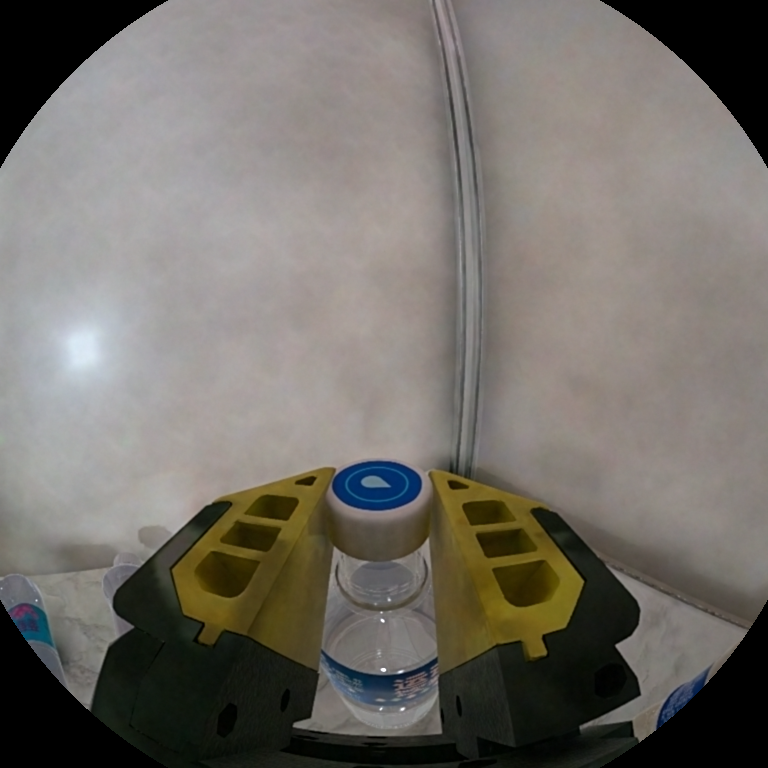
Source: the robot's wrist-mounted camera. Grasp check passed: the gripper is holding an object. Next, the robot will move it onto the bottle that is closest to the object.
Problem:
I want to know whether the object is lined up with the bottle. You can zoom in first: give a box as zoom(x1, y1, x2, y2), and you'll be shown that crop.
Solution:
zoom(300, 450, 470, 620)
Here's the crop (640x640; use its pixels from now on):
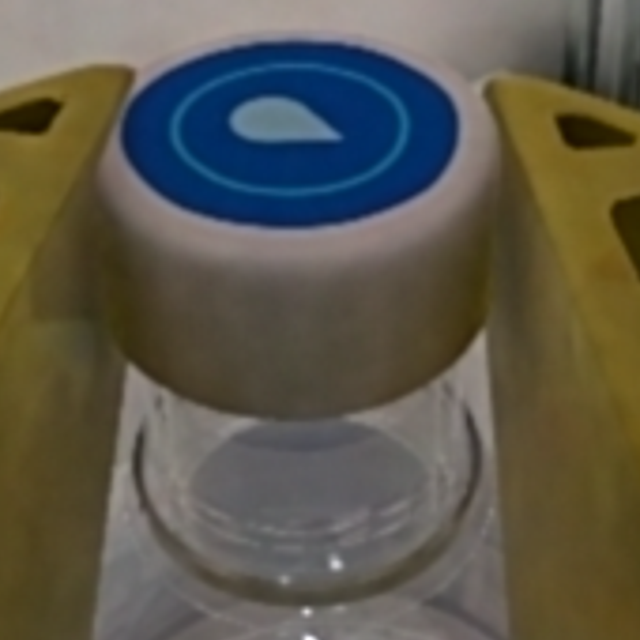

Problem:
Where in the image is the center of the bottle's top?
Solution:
(300, 345)

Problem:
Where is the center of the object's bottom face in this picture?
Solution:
(295, 279)

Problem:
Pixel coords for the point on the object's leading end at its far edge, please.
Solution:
(289, 166)

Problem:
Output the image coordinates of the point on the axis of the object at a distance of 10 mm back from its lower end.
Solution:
(291, 180)

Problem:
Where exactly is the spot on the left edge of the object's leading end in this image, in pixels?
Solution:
(99, 282)

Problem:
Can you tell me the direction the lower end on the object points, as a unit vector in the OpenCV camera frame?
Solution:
[0.02, 0.96, 0.27]

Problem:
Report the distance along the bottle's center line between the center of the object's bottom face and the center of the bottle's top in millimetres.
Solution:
5.8 mm

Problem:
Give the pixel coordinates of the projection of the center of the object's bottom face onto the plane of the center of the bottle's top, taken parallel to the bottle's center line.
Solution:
(298, 330)

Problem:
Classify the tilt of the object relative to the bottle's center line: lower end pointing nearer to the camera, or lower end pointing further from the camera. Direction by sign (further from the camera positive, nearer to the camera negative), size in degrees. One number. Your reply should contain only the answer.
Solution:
-1

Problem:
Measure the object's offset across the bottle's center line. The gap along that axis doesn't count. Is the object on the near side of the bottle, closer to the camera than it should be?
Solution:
No

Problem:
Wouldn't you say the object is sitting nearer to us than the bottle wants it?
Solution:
No

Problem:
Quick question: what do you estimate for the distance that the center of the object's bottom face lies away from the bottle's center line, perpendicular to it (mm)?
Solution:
1.8
